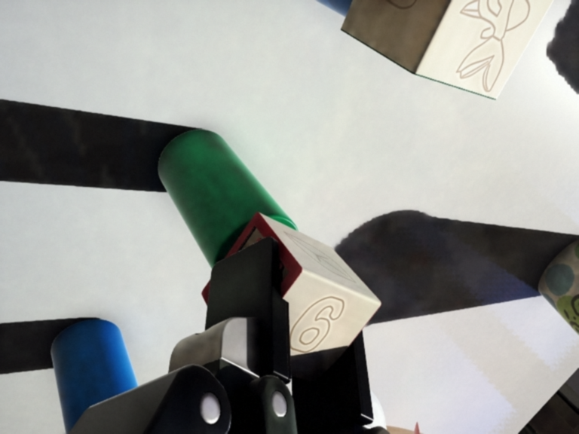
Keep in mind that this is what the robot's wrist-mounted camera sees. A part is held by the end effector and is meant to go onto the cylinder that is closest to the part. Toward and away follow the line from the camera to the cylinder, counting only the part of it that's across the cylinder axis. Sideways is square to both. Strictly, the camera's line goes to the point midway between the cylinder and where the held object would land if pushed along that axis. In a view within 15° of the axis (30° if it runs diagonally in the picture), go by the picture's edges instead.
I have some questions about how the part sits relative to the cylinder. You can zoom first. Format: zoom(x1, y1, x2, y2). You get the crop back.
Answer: zoom(160, 180, 380, 400)
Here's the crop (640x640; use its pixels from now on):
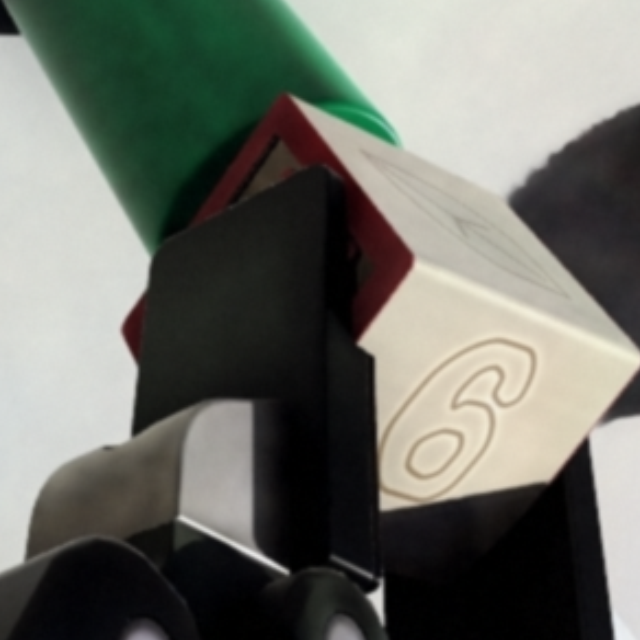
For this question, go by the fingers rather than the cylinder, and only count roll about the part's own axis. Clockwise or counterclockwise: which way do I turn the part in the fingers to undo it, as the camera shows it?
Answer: clockwise
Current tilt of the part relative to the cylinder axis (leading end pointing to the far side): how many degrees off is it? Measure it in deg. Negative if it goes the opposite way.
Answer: 7
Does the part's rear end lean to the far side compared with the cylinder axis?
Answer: No
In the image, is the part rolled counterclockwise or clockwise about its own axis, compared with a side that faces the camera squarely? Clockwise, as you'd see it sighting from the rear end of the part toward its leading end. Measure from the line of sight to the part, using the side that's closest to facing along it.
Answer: Counterclockwise
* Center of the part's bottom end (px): [314, 255]
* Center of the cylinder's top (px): [287, 216]
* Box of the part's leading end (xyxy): [117, 86, 496, 400]
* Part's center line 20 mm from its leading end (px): [393, 373]
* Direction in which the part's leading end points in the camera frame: [-0.40, -0.47, 0.78]
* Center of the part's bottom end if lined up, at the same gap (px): [311, 253]
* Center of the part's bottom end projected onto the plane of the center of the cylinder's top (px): [290, 219]
